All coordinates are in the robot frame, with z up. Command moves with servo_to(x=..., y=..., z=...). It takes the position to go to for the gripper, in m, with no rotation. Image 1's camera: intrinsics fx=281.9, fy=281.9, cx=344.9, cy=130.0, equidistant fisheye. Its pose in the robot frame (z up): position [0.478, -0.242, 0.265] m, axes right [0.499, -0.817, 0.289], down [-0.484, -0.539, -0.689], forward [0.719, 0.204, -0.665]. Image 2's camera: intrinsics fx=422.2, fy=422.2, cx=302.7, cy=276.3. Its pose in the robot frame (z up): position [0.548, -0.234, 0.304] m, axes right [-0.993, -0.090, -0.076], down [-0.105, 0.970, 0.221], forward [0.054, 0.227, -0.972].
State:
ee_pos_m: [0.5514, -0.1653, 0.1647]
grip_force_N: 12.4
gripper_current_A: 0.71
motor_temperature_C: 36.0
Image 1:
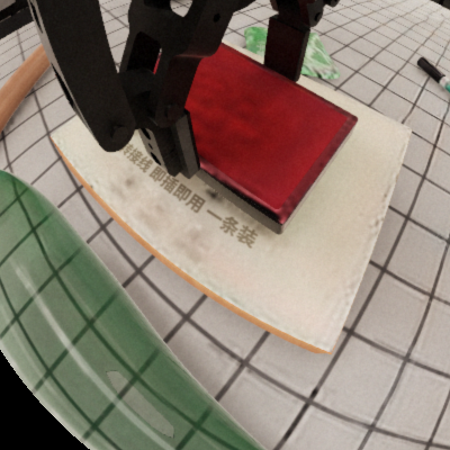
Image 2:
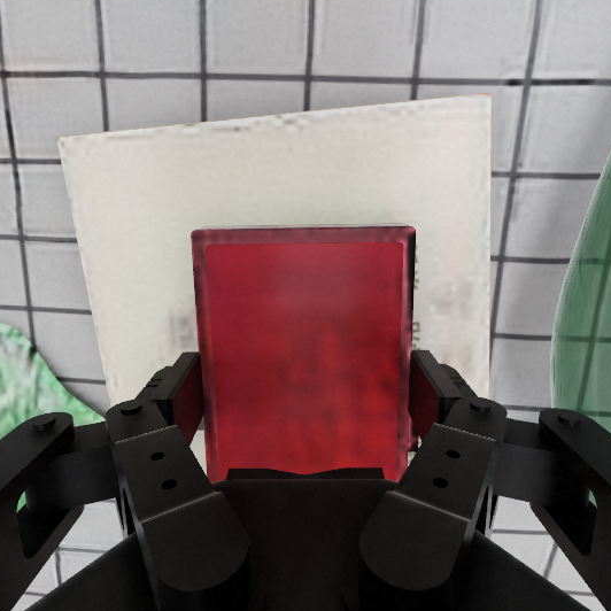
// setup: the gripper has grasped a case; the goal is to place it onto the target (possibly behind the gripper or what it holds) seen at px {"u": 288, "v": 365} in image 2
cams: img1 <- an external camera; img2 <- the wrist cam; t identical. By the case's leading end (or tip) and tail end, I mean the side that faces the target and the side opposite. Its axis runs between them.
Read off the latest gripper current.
0.71 A

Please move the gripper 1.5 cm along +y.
servo_to(x=0.5514, y=-0.1503, z=0.1647)

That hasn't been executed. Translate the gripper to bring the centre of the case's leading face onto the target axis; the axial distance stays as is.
servo_to(x=0.5602, y=-0.1634, z=0.1647)
